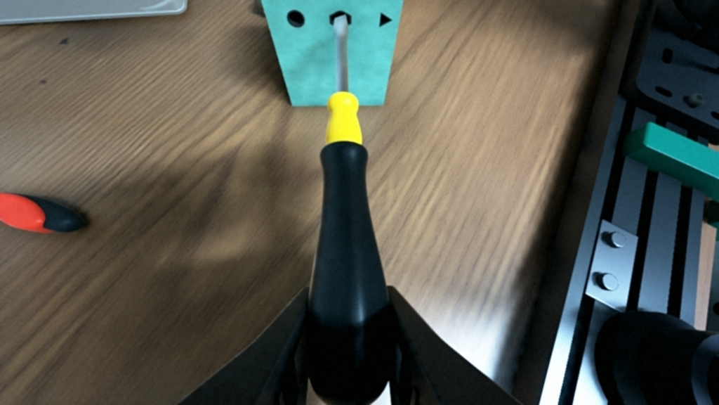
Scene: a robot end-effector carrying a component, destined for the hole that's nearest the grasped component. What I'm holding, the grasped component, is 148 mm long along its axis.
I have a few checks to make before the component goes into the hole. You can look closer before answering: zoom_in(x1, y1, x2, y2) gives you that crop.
zoom_in(300, 0, 400, 100)
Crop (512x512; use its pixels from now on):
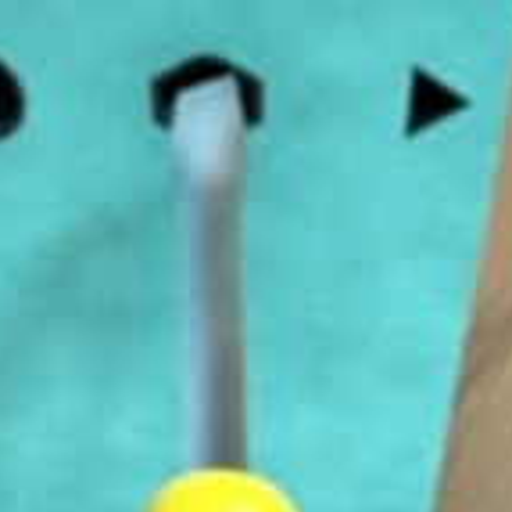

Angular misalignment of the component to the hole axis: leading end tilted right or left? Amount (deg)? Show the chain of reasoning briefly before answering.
Leading end at [207, 87]
30 mm back along its center line: [214, 359]
If it were straight, that would be at [215, 350]
The difference has a component of 1.1 px left
At about 12.28 px/mm, that's 1.1 / 12.28 = 0.1 mm
Its back end leans asin(0.1 / 30) = 0° that way
Answer: 0 degrees

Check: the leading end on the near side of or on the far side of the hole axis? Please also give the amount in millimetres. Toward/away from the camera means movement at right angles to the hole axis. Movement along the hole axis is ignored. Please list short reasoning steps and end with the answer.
Leading end at [207, 87], hole at [207, 100]
Gap along the axis ≈ 8.4 mm
Pushed straight in, it lands at [205, 21]
Its miss has a component of 78.8 px to the near side
Scale that way ≈ 11.08 px/mm
Offset = 78.8 / 11.08 = 7.1 mm
Answer: near side, 7.1 mm

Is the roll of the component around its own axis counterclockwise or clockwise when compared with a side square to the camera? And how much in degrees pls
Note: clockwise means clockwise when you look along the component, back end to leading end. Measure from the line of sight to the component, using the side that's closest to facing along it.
counterclockwise, 19 degrees

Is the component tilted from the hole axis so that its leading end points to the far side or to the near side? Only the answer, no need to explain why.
near side

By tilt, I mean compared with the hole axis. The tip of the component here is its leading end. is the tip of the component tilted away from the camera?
no
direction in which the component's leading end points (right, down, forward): [-0.04, -0.95, 0.30]
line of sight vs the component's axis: 37 degrees
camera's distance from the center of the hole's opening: 15.5 cm
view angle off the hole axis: 35 degrees
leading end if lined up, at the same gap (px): [209, 164]
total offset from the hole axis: 7.1 mm
